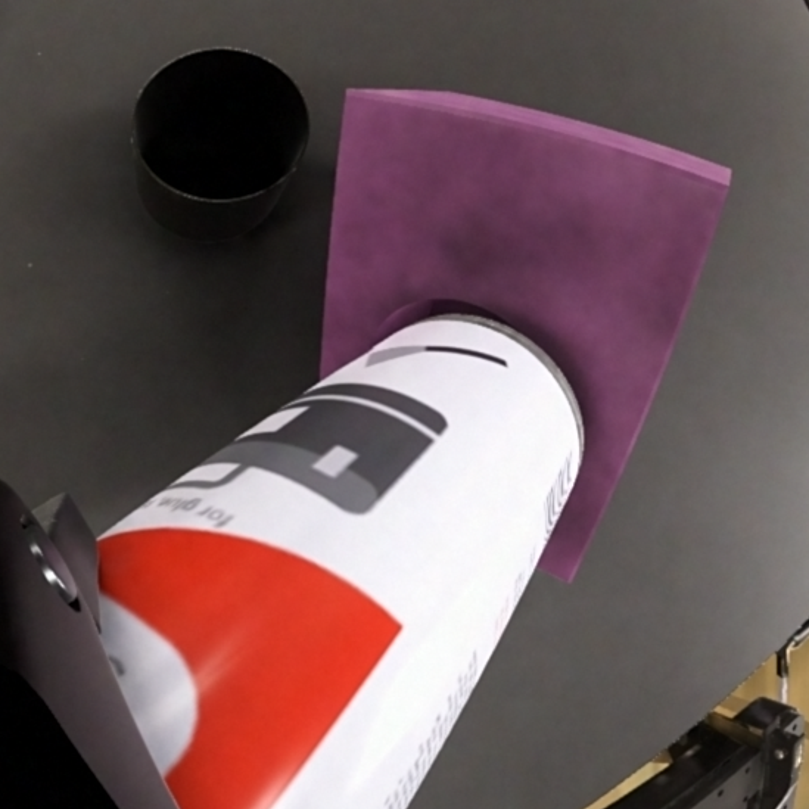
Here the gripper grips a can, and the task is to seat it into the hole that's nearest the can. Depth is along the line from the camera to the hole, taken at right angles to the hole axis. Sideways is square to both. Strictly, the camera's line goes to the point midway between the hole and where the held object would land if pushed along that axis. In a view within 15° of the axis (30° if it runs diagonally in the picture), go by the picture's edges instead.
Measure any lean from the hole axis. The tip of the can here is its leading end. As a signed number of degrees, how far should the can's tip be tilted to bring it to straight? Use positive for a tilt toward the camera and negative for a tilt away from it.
+4°
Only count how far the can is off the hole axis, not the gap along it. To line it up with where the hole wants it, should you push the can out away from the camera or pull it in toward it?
Push out
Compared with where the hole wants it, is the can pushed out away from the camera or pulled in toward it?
Pulled in
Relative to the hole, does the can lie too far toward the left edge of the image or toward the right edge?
It lies too far toward the right edge.
